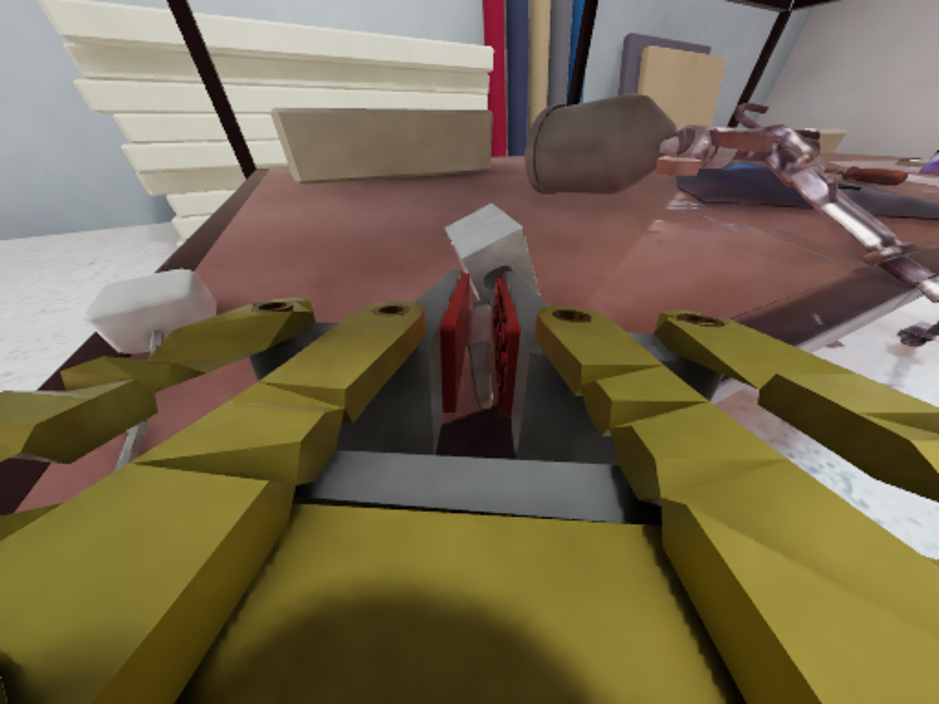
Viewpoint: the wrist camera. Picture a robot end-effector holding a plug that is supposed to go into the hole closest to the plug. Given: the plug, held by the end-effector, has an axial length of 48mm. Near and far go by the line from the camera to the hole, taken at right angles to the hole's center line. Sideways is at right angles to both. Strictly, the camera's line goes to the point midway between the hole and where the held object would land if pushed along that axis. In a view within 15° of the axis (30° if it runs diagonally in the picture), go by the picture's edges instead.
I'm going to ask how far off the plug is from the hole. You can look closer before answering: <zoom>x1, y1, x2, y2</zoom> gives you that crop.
<zoom>380, 240, 570, 430</zoom>
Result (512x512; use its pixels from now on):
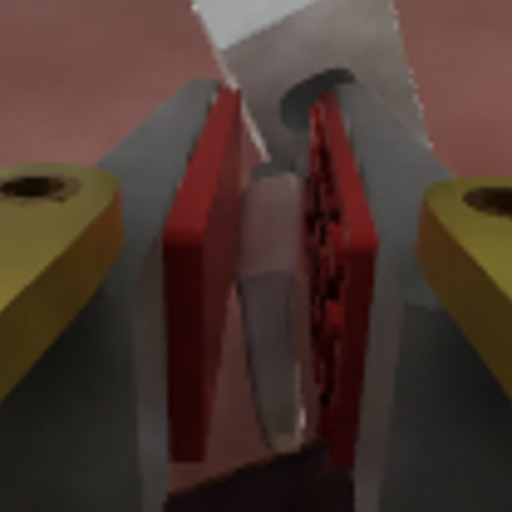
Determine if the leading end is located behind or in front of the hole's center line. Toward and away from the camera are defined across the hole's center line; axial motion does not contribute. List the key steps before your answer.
Leading end at x=273, y=163, hole at x=318, y=101
Gap along the axis ≈ 2.8 mm
Pushed straight in, it lands at x=269, y=154
Its miss has a component of 17.8 px away from the viewer
Scale that way ≈ 5.44 px/mm
Offset = 17.8 / 5.44 = 3.3 mm
Final answer: behind
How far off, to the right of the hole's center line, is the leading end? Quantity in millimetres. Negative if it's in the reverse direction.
-10.9
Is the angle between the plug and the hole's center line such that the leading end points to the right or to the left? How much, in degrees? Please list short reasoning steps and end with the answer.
Leading end at x=273, y=163
30 mm back along its center line: x=272, y=302
If it were straight, that would be at x=334, y=277
The difference has a component of 66.8 px to the left
At about 7.71 px/mm, that's 66.8 / 7.71 = 8.7 mm
Its tail end leans asin(8.7 / 30) = 17° that way, so its leading end points to the right
Final answer: 17° right
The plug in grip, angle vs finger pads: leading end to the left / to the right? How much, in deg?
1° left
